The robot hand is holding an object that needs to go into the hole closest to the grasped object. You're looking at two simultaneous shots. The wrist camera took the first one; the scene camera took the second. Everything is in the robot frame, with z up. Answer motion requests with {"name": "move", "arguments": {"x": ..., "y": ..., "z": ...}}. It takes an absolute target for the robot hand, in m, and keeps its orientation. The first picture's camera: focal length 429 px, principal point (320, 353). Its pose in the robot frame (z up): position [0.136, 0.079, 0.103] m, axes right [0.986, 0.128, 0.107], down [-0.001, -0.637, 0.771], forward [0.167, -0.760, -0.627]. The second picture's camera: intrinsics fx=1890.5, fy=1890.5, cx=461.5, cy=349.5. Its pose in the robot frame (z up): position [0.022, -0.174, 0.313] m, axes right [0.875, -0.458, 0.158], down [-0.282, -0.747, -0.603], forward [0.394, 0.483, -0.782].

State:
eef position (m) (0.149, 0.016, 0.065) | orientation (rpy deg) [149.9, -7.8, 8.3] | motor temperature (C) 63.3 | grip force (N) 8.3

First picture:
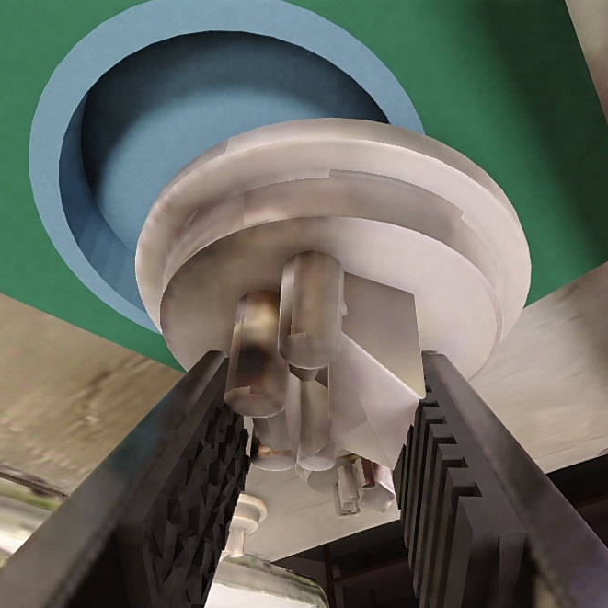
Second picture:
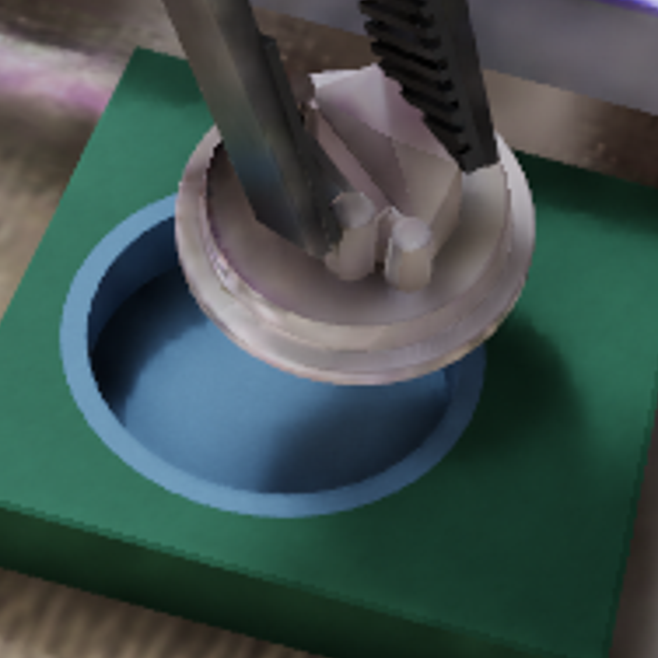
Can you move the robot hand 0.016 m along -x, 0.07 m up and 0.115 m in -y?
{"name": "move", "arguments": {"x": 0.133, "y": -0.099, "z": 0.135}}
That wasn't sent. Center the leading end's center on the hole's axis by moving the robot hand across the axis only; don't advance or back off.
{"name": "move", "arguments": {"x": 0.134, "y": 0.013, "z": 0.065}}
